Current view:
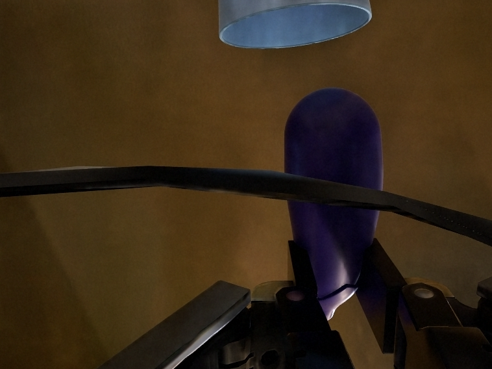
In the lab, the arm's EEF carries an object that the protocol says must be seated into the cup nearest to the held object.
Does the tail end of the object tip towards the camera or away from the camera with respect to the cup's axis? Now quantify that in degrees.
away, 19 degrees

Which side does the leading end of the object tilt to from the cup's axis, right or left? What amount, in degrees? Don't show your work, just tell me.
right, 4 degrees

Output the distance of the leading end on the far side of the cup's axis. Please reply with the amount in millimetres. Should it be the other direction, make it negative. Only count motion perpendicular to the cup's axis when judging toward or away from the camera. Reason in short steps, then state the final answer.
Leading end at [329, 88], cup at [294, 29]
Gap along the axis ≈ 21.0 mm
Pushed straight in, it lands at [323, 18]
Its miss has a component of 6.6 px towards the camera
Scale that way ≈ 0.86 px/mm
Offset = 6.6 / 0.86 = 7.7 mm
Answer: -7.7

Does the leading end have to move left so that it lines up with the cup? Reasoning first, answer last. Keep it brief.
Leading end at [329, 88], cup at [294, 29]
Gap along the axis ≈ 21.0 mm
Pushed straight in, it lands at [323, 18]
Its miss has a component of 29.5 px right
Scale that way ≈ 3.26 px/mm
Offset = 29.5 / 3.26 = 9.0 mm
Answer: yes
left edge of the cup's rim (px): [223, 39]
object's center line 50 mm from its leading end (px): [332, 234]
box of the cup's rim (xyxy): [223, 4, 368, 47]
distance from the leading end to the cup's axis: 11.9 mm
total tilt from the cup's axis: 19 degrees
